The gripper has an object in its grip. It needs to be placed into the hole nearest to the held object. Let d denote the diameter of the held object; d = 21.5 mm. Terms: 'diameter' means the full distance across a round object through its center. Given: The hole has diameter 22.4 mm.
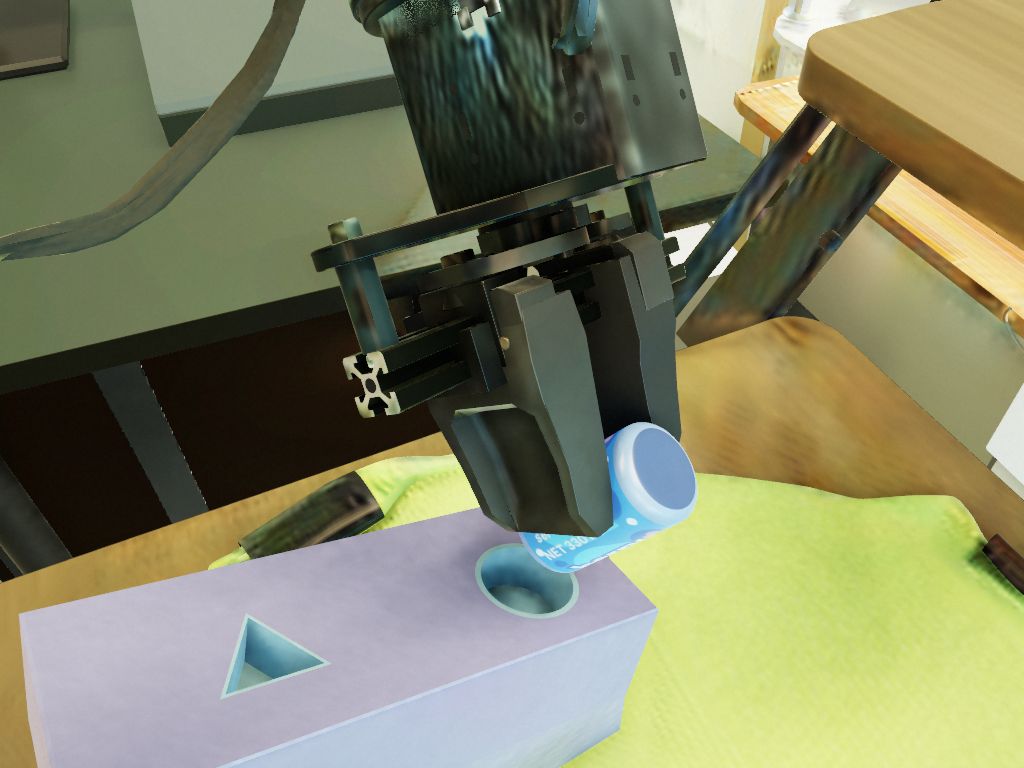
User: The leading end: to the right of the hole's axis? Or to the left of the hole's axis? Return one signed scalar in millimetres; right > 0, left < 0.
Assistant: 1

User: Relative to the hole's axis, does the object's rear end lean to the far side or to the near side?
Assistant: Near side

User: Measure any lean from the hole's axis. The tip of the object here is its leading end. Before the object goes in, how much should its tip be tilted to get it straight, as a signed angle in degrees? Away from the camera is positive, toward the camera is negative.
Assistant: -19.2°

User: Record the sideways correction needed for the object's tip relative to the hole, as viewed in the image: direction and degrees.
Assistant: Right, 29.3°

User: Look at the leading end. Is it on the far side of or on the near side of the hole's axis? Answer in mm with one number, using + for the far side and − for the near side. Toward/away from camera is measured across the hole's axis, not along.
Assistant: -1

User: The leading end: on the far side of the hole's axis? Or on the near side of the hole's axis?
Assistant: Near side
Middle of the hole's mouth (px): (527,578)
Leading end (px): (548,529)
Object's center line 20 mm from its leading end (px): (606,498)
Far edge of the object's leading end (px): (563,498)
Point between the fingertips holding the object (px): (601,502)
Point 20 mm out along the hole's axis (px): (546,512)
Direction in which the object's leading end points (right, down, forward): [-0.58, 0.45, 0.68]
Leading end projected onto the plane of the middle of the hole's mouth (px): (532,582)
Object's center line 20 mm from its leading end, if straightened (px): (569,456)
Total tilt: 34.6°
